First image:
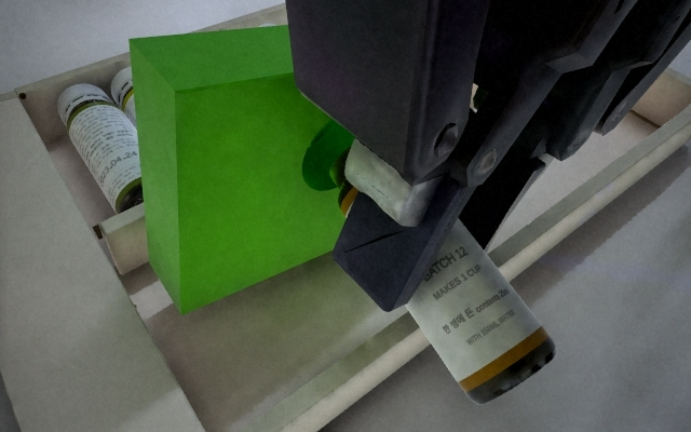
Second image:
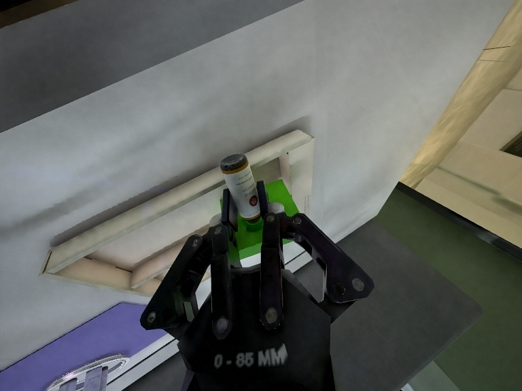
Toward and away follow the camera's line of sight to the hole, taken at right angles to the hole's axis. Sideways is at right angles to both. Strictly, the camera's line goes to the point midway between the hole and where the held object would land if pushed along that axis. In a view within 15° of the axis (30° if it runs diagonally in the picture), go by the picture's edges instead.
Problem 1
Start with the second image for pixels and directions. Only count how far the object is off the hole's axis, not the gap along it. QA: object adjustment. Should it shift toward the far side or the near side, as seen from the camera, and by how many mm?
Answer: Far side, 3 mm
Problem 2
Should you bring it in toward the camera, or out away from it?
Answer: Out away from it
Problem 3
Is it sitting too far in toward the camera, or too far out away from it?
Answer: Too far in toward the camera
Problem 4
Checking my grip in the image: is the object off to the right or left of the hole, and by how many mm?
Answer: Right, 1 mm
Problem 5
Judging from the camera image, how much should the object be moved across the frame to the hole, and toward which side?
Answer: 1 mm toward the left
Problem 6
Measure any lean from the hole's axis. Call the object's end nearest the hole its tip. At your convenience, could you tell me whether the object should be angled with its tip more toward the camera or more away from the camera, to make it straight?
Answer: Away
